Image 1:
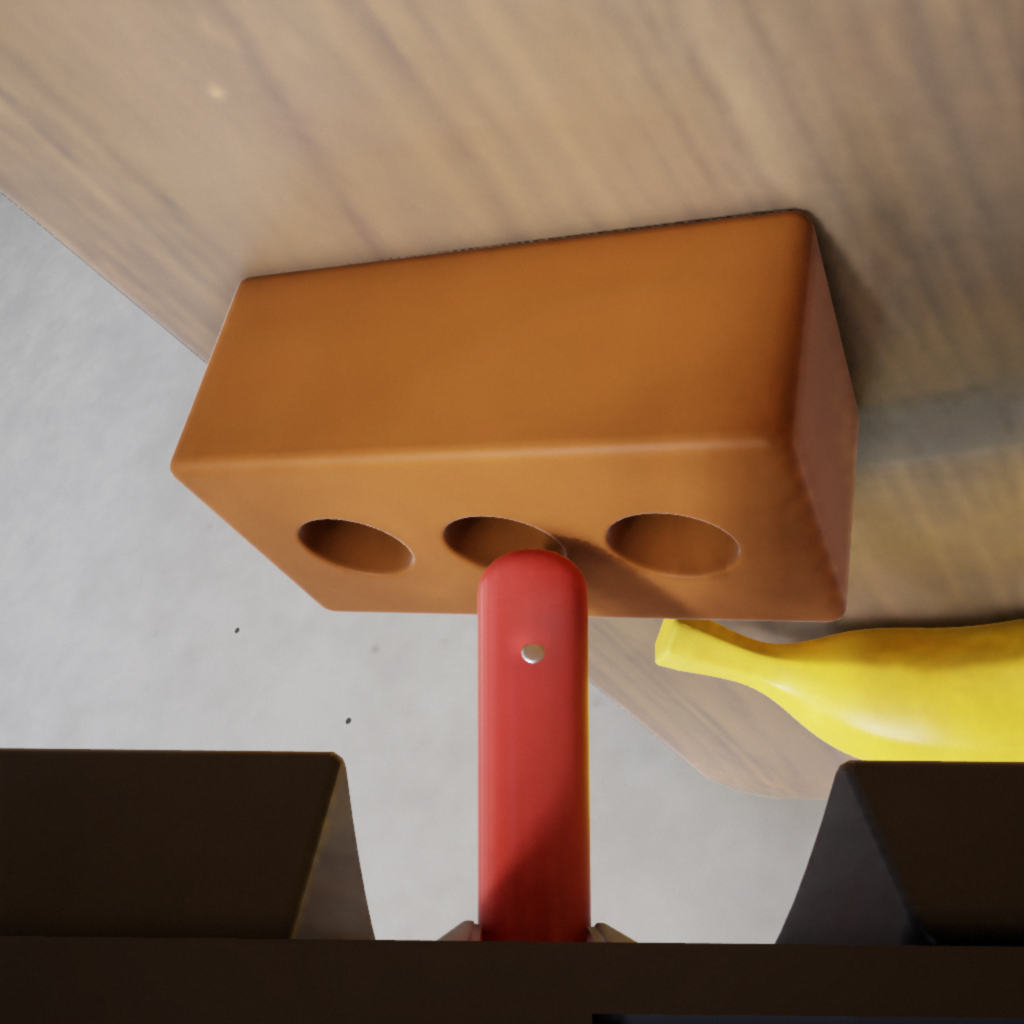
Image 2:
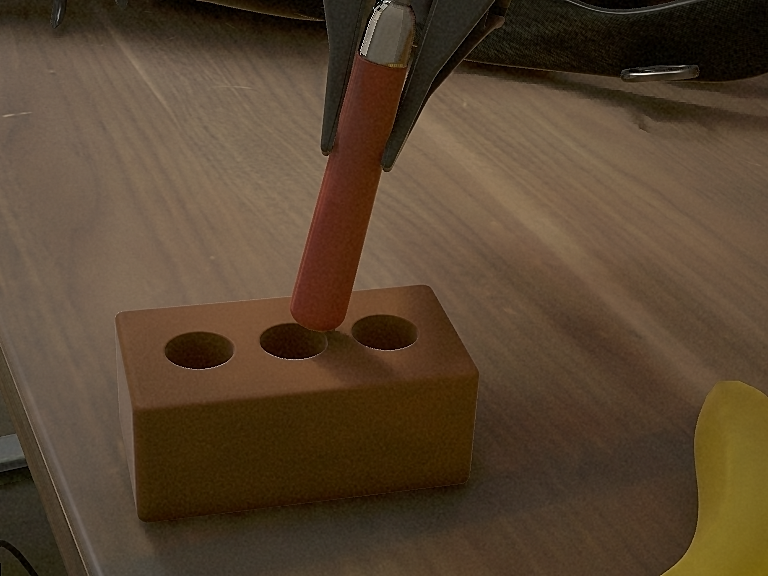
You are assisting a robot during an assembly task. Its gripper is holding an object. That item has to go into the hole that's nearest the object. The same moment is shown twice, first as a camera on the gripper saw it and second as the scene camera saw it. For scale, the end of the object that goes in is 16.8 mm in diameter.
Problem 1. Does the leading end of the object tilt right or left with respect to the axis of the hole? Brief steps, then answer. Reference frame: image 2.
Leading end at (313, 324)
50 mm back along its center line: (351, 177)
If it were straight, that would be at (320, 172)
The difference has a component of 31.2 px right
At about 3.58 px/mm, that's 31.2 / 3.58 = 8.7 mm
Its back end leans asin(8.7 / 50) = 10° that way, so its leading end points left
Answer: Left
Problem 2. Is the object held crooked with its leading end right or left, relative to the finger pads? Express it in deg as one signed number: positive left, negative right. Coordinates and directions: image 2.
0
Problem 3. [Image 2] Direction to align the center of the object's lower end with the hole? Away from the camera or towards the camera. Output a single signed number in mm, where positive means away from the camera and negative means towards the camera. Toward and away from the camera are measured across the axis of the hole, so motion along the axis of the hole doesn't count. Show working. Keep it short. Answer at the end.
Image 2: leading end at (313, 324), hole at (293, 340)
Image 1: leading end at (532, 557), hole at (504, 547)
Let g be the gap along the axis, d the offset away from image 2's camera, and s the offset to the right in image 2
s ≈ 5.8 mm
In image 2 it looks 5.1 mm out along the axis: 0.85 g + 0.53 d = 5.1
In image 1 it looks 0.7 mm out along the axis: 0.9 g - 0.42 d - 0.11 s = 0.7
Solving: g = 3.4 mm, d = 4.1 mm
Answer: -4.1
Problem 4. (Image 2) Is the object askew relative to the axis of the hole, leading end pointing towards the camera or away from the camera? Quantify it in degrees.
1° away
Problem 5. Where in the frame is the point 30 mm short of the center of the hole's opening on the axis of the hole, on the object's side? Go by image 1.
(467, 725)
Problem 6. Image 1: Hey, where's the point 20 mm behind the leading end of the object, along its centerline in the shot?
(532, 679)
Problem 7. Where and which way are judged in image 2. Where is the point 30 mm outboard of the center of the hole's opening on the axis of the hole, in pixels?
(297, 251)
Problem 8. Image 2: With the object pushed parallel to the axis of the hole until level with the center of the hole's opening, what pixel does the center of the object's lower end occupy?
(313, 334)
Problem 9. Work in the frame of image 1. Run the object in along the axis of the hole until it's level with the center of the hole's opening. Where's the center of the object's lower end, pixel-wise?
(536, 538)
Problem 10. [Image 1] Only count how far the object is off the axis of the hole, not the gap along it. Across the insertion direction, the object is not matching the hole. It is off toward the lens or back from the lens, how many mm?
Toward the lens, 5.4 mm.
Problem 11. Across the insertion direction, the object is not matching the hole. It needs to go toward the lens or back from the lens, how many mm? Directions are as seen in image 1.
Back from the lens, 5.4 mm.
